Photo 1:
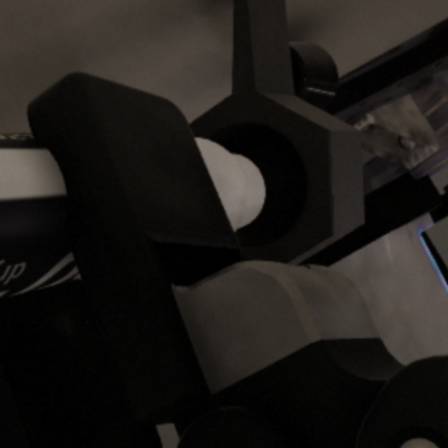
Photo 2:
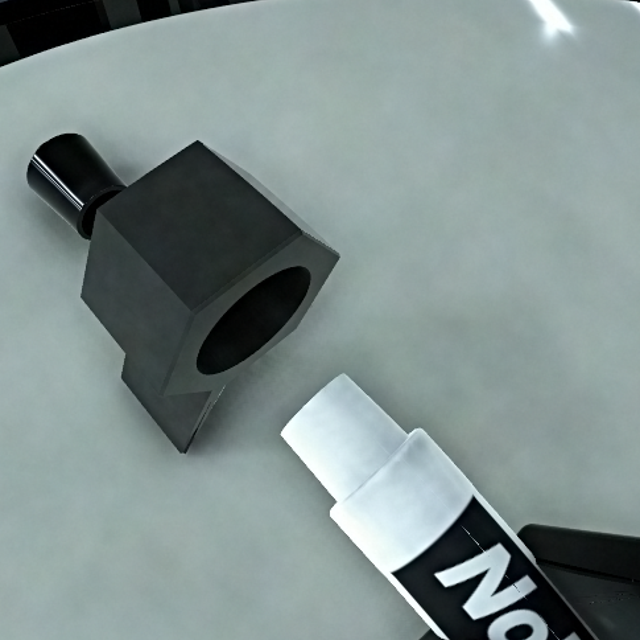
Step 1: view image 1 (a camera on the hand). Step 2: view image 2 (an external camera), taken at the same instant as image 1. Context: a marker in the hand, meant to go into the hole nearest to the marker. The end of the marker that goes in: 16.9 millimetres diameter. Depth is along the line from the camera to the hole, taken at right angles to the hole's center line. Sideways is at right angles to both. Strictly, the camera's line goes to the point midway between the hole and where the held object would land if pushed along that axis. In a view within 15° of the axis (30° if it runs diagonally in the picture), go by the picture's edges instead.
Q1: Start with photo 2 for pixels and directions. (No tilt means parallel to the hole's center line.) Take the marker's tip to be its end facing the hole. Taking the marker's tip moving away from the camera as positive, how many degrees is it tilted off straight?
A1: -3°

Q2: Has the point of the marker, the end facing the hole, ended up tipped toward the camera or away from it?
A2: Toward the camera

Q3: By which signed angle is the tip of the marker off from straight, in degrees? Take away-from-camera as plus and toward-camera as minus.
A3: -3°

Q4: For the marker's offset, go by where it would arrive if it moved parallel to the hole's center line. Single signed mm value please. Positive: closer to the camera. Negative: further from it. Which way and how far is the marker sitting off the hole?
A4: 2.1

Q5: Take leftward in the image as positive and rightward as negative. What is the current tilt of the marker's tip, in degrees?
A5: 2°

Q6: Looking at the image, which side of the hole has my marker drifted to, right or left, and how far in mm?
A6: Left, 1.8 mm

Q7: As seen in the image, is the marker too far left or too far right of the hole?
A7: Too far left

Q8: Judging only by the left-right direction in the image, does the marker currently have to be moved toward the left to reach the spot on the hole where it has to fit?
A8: No
